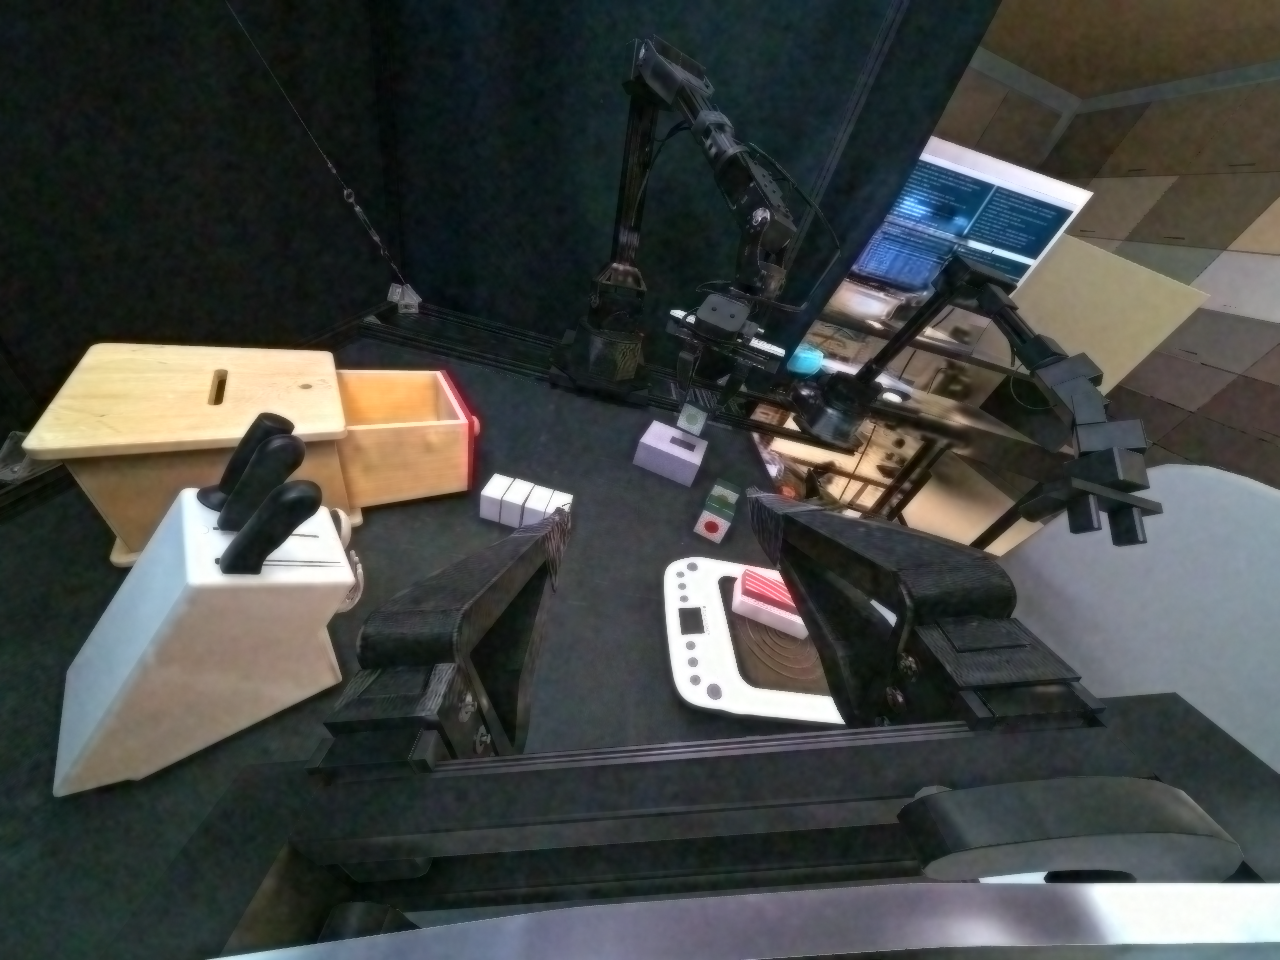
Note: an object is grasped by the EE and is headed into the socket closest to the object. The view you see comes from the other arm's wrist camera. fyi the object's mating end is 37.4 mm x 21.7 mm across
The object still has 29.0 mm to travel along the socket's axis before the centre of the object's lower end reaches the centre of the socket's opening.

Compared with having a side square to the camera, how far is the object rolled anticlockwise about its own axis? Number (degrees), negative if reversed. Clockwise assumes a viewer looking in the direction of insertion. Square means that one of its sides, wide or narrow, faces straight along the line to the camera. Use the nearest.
-10
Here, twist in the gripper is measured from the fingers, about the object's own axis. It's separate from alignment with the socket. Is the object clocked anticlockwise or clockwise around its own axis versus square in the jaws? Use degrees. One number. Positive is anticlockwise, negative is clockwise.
-4
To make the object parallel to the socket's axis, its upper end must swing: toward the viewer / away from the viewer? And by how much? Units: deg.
1° toward
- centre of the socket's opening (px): (682, 443)
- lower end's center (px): (689, 429)
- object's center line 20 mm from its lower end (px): (694, 417)
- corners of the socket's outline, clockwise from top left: (672, 435), (696, 445), (693, 452), (669, 442)
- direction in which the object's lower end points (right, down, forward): [-0.28, 0.79, 0.55]
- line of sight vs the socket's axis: 63°
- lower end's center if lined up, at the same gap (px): (689, 427)
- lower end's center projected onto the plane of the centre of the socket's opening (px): (683, 445)
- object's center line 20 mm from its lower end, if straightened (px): (694, 417)
